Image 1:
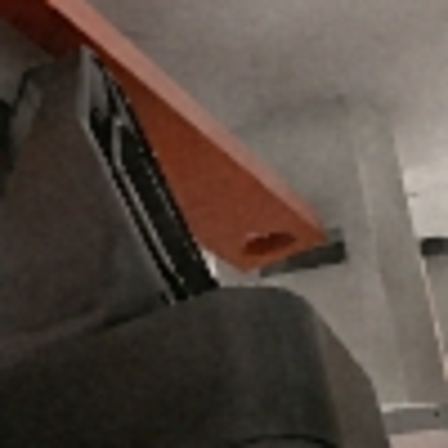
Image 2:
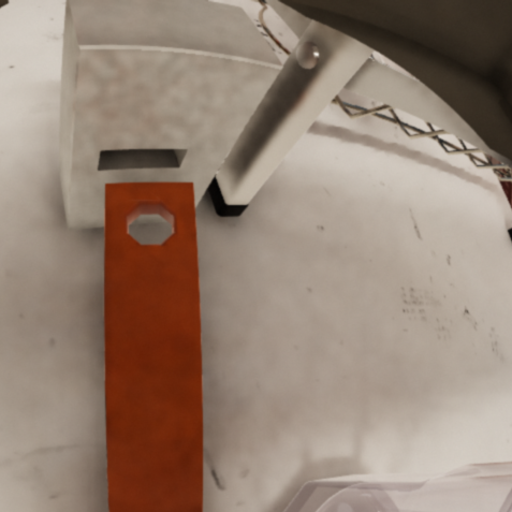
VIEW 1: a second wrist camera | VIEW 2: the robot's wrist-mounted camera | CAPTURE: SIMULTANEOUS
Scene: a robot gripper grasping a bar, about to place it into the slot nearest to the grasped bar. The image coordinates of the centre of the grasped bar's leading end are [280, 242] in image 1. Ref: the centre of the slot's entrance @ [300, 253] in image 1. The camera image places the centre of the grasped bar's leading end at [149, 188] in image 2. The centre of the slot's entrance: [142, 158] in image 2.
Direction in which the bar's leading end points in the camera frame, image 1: [0.50, 0.39, 0.77]
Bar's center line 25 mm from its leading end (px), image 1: [245, 217]
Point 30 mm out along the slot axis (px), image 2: [164, 245]
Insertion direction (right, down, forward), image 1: [0.63, 0.25, 0.74]
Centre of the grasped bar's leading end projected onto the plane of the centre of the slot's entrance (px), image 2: [142, 162]
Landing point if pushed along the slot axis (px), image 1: [297, 247]
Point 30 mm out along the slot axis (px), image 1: [244, 240]
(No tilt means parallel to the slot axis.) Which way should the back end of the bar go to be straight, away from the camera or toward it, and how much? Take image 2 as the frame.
Toward the camera, 3 degrees.
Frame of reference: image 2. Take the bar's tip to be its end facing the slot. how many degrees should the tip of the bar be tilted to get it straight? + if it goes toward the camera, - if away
-3°
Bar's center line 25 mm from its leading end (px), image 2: [151, 269]
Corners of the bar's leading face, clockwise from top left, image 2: [105, 182], [193, 181], [190, 195], [107, 196]
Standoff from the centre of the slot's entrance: 10 mm
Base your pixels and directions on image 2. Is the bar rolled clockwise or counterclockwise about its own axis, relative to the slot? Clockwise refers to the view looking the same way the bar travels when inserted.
Counterclockwise
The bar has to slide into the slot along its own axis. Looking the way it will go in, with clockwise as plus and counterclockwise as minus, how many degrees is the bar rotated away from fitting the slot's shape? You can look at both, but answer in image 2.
-12°
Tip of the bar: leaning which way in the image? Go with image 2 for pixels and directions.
Right
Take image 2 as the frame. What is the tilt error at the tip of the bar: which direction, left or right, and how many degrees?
Right, 11°
